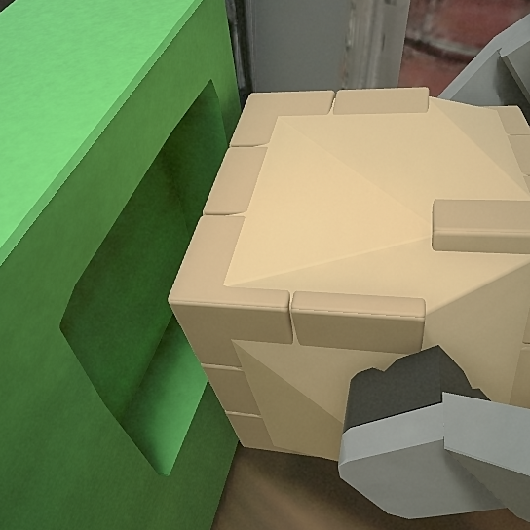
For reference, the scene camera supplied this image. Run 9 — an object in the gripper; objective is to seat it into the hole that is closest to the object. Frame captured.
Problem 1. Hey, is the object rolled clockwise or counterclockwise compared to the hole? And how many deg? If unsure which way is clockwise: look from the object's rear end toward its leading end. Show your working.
Across its leading end, its midline runs from x=211, y=389 to x=270, y=190
Matched to the hole, that would run from x=211, y=390 to x=270, y=190
So it's rolled about 0°
=> 0°

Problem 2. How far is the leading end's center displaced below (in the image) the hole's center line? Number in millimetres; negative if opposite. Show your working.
Leading end at x=245, y=275, hole at x=188, y=287
Gap along the axis ≈ 7.7 mm
Pushed straight in, it lands at x=212, y=270
Its miss has a component of 20.4 px toward the top of the picture
Scale that way ≈ 4.81 px/mm
Offset = 20.4 / 4.81 = 4.2 mm
=> -4.2

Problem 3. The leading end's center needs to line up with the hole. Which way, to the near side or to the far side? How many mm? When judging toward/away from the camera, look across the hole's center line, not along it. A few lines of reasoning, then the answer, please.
Leading end at x=245, y=275, hole at x=188, y=287
Gap along the axis ≈ 7.7 mm
Pushed straight in, it lands at x=212, y=270
Its miss has a component of 19.9 px to the far side
Scale that way ≈ 1.72 px/mm
Offset = 19.9 / 1.72 = 11.6 mm
=> 11.6 mm to the near side

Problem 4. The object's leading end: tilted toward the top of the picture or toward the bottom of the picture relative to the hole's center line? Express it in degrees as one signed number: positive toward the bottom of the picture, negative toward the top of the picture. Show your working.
Leading end at x=245, y=275
50 mm back along its center line: x=492, y=288
If it were straight, that would be at x=489, y=314
The difference has a component of 26.3 px toward the top of the picture
At about 5.16 px/mm, that's 26.3 / 5.16 = 5.1 mm
Its rear end leans asin(5.1 / 50) = 6° that way, so its leading end points toward the bottom of the picture
=> 6

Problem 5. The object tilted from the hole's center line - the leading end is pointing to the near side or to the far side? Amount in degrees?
1° to the far side

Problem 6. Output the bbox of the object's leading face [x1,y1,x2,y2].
[164, 91, 285, 447]

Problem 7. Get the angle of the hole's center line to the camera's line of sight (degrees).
68

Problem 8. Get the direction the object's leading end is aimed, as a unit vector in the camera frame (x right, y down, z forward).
[-0.97, -0.05, 0.24]

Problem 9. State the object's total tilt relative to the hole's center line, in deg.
6

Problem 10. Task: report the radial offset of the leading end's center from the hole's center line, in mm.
12.3
